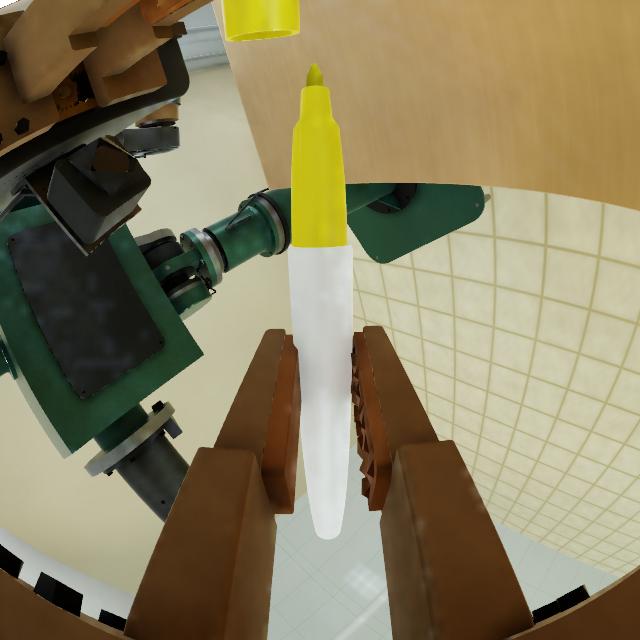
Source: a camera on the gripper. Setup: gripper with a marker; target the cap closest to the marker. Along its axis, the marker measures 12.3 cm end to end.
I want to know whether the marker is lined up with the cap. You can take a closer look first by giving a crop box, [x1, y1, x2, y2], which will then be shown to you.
[200, 0, 430, 230]
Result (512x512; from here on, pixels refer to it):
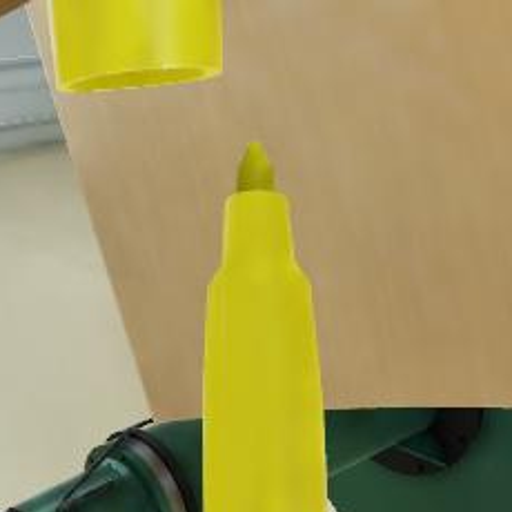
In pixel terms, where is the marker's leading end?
(254, 143)
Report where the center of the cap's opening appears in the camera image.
(139, 78)
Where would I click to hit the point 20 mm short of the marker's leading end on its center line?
(261, 355)
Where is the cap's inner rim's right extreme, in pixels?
(212, 72)
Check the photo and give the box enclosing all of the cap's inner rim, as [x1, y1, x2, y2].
[67, 67, 212, 90]
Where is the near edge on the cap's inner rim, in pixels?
(133, 70)
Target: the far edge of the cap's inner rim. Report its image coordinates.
(144, 85)
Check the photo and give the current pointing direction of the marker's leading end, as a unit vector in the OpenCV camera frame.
[-0.03, -0.94, -0.33]
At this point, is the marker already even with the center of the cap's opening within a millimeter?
no
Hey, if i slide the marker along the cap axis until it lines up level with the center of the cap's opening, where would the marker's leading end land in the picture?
(251, 74)
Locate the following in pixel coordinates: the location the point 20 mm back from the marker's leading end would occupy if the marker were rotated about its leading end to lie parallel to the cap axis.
(262, 350)
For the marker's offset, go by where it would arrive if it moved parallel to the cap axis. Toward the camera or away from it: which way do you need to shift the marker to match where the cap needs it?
Toward
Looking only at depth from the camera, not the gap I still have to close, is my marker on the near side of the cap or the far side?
It's on the far side.
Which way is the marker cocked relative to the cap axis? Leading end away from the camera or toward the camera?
away
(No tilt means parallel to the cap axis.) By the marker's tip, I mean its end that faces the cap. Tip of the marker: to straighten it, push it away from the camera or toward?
Toward
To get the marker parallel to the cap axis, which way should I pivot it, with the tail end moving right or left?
right
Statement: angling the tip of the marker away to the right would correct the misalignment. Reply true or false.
false
